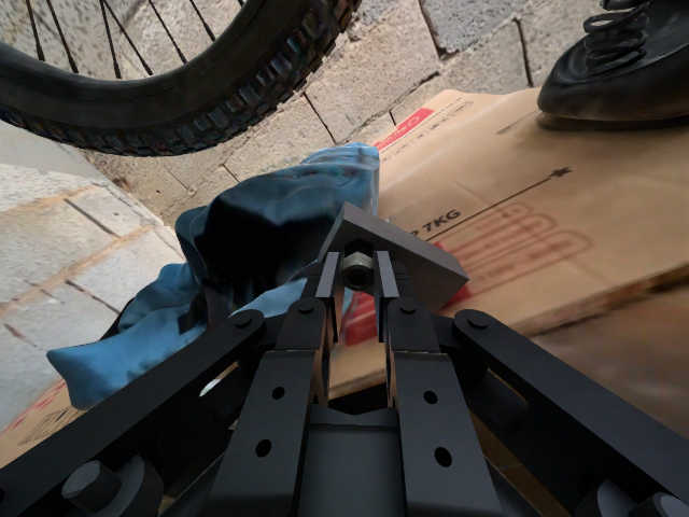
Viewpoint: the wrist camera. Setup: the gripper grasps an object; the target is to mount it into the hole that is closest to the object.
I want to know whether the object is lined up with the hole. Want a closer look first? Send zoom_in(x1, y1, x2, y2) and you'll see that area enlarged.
zoom_in(280, 200, 390, 310)
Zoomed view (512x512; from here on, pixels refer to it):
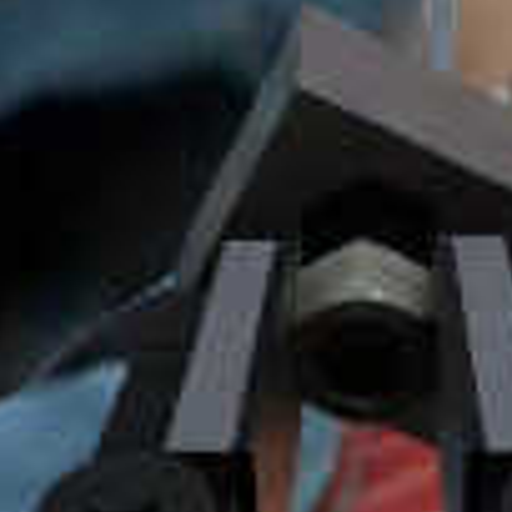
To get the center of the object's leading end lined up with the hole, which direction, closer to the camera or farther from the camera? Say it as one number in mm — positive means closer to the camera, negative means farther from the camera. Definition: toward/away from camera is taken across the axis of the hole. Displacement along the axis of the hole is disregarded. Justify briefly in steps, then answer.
Leading end at (363, 305), hole at (368, 246)
Gap along the axis ≈ 15.2 mm
Pushed straight in, it lands at (361, 233)
Its miss has a component of 12.6 px closer to the camera
Scale that way ≈ 7.25 px/mm
Offset = 12.6 / 7.25 = 1.7 mm
=> -1.7
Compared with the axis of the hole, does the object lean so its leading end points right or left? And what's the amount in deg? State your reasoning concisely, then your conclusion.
Leading end at (363, 305)
10 mm back along its center line: (362, 356)
If it were straight, that would be at (363, 361)
The difference has a component of 1.3 px left
At about 10.12 px/mm, that's 1.3 / 10.12 = 0.1 mm
Its back end leans asin(0.1 / 10) = 1° that way, so its leading end points right
=> 1° right
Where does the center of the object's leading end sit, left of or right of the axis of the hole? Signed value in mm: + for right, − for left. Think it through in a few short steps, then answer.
Leading end at (363, 305), hole at (368, 246)
Gap along the axis ≈ 15.2 mm
Pushed straight in, it lands at (361, 233)
Its miss has a component of 6.5 px left
Scale that way ≈ 8.41 px/mm
Offset = 6.5 / 8.41 = 0.8 mm
=> -0.8
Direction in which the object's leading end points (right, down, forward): [0.05, -0.48, 0.87]
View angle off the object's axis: 31°
